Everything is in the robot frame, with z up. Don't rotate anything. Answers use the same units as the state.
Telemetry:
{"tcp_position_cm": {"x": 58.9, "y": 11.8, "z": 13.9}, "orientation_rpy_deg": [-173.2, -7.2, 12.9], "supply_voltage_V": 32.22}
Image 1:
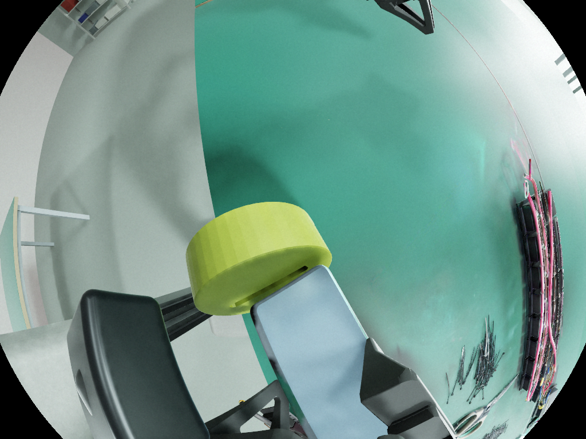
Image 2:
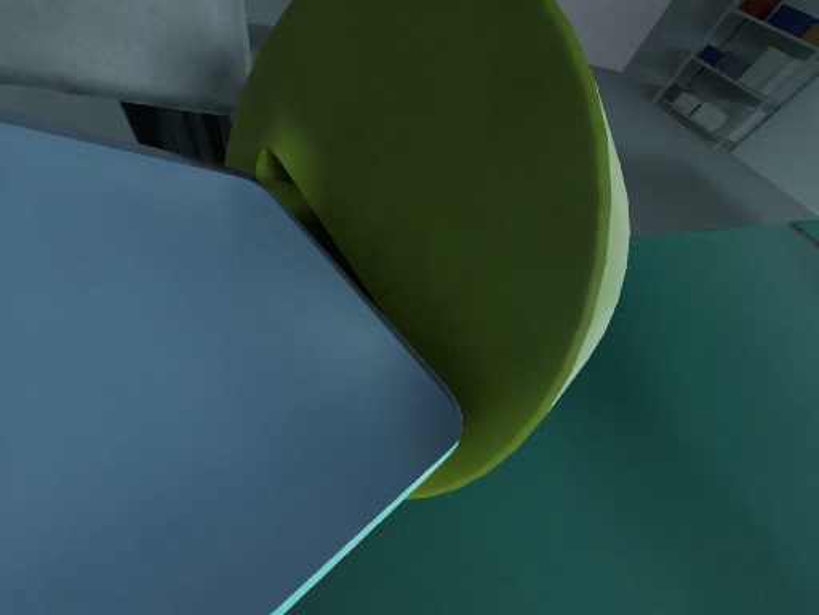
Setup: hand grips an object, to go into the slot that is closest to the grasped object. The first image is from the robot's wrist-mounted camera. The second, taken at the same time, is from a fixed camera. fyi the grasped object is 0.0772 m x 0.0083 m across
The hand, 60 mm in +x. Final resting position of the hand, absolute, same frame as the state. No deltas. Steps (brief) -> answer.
Now at {"x": 58.9, "y": 11.8, "z": 13.9}
Move by {"x": 6.0, "y": 0.0, "z": 0.0}
x: 58.9 + 6.0 = 64.9
y: 11.8 + 0.0 = 11.8
z: 13.9 + 0.0 = 13.9
=> {"x": 64.9, "y": 11.8, "z": 13.9}
